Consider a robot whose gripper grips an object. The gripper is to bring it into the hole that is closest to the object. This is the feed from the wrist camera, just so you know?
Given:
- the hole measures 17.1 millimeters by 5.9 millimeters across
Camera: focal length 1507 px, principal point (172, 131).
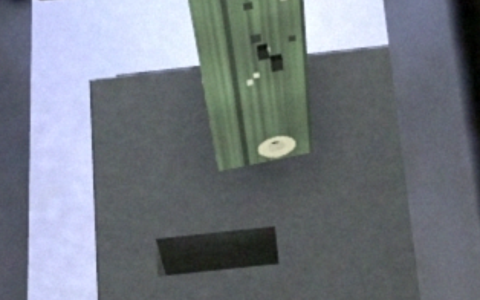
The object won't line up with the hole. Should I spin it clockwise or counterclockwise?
Spin it 6° clockwise.

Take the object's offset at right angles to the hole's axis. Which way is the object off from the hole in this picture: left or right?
right
